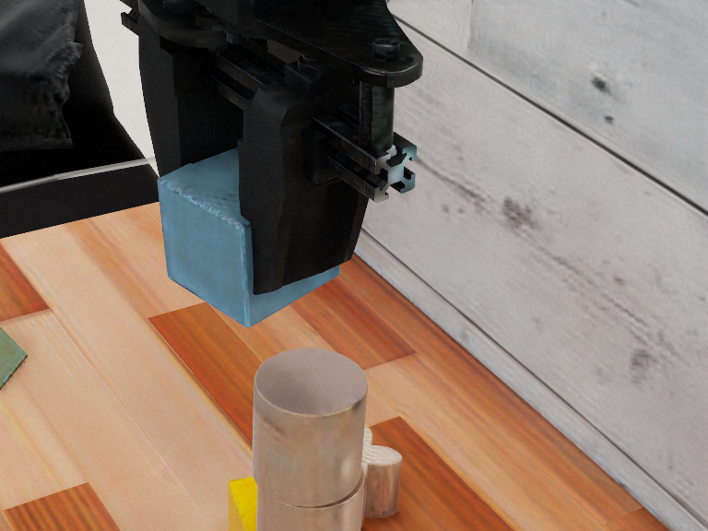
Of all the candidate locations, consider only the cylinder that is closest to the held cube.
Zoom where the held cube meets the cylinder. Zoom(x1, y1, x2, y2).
zoom(80, 91, 520, 531)
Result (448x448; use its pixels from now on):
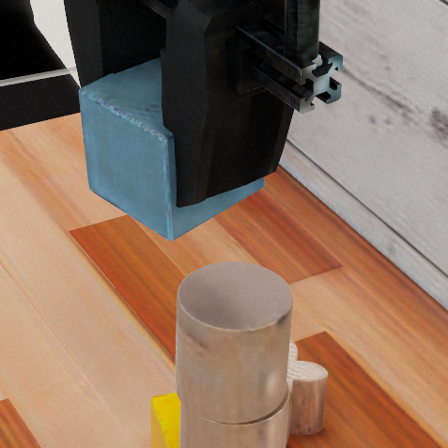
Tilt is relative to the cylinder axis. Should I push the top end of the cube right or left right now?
Right
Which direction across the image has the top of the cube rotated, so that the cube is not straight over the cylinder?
Left
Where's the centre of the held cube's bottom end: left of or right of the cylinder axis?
Left
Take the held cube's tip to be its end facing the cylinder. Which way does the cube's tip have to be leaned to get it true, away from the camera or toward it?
Toward
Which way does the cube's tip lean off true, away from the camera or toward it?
Away
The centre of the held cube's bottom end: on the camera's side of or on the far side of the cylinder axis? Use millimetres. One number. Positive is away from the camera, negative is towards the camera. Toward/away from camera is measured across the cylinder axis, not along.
-4
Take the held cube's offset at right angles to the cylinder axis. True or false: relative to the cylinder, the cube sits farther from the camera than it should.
False
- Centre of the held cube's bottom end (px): (176, 189)
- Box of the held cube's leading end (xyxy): [87, 139, 266, 244]
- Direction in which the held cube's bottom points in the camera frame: [0.00, 0.81, 0.58]
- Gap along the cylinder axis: 33 mm
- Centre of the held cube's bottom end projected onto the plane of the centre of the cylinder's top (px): (174, 301)
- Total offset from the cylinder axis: 16 mm
